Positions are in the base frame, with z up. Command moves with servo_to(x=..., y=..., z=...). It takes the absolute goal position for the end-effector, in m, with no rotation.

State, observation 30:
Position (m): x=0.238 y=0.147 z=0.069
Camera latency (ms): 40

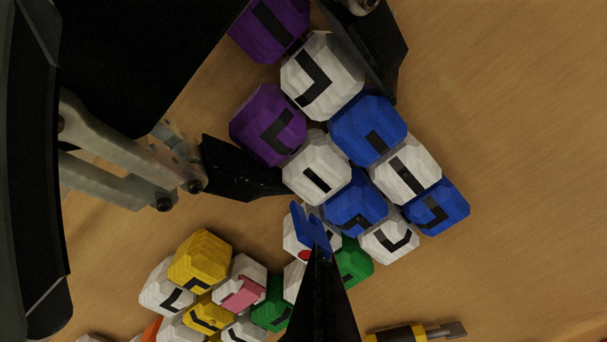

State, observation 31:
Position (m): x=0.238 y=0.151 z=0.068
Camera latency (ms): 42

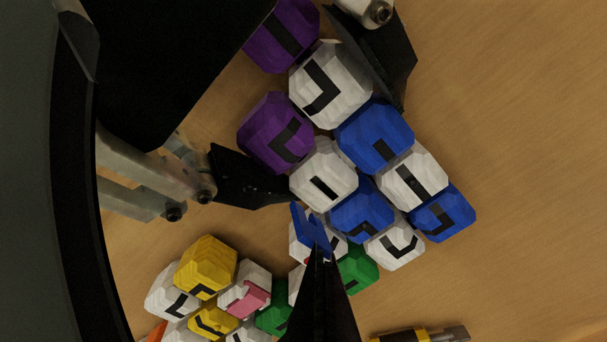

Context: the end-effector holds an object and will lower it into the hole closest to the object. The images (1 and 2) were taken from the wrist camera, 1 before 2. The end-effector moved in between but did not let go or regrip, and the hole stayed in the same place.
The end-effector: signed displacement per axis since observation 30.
x=0.000 y=0.004 z=-0.001
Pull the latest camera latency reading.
42 ms
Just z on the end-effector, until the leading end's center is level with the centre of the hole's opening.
servo_to(x=0.238, y=0.151, z=0.050)
